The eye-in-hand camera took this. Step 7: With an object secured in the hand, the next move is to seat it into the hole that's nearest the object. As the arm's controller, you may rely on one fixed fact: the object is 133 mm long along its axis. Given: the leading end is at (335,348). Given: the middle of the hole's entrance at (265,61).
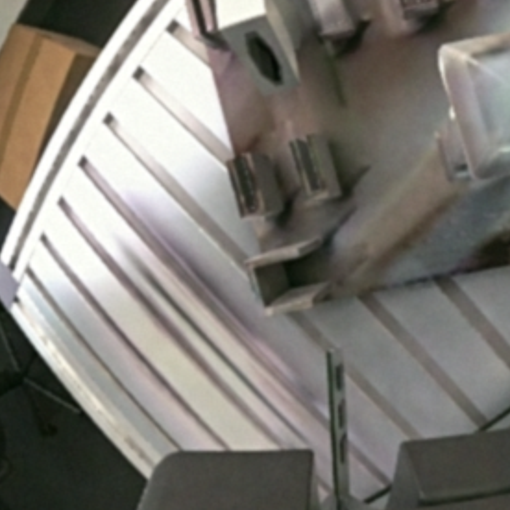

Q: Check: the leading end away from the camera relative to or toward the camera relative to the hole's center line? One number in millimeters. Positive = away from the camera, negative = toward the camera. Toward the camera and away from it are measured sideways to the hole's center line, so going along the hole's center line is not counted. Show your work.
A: Leading end at (335,348), hole at (265,61)
Gap along the axis ≈ 131.0 mm
Pushed straight in, it lands at (284,57)
Its miss has a component of 0.1 px toward the camera
Scale that way ≈ 1.3 px/mm
Offset = 0.1 / 1.3 = 0.1 mm
=> -0.1
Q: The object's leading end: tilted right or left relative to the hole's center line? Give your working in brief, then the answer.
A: Leading end at (335,348)
50 mm back along its center line: (341,475)
If it were straight, that would be at (354,475)
The difference has a component of 12.4 px left
At about 2.59 px/mm, that's 12.4 / 2.59 = 4.8 mm
Its tail end leans asin(4.8 / 50) = 6° that way, so its leading end points right
=> Right
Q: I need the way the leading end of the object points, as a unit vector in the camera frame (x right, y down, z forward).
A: [-0.06, -1.00, 0.05]
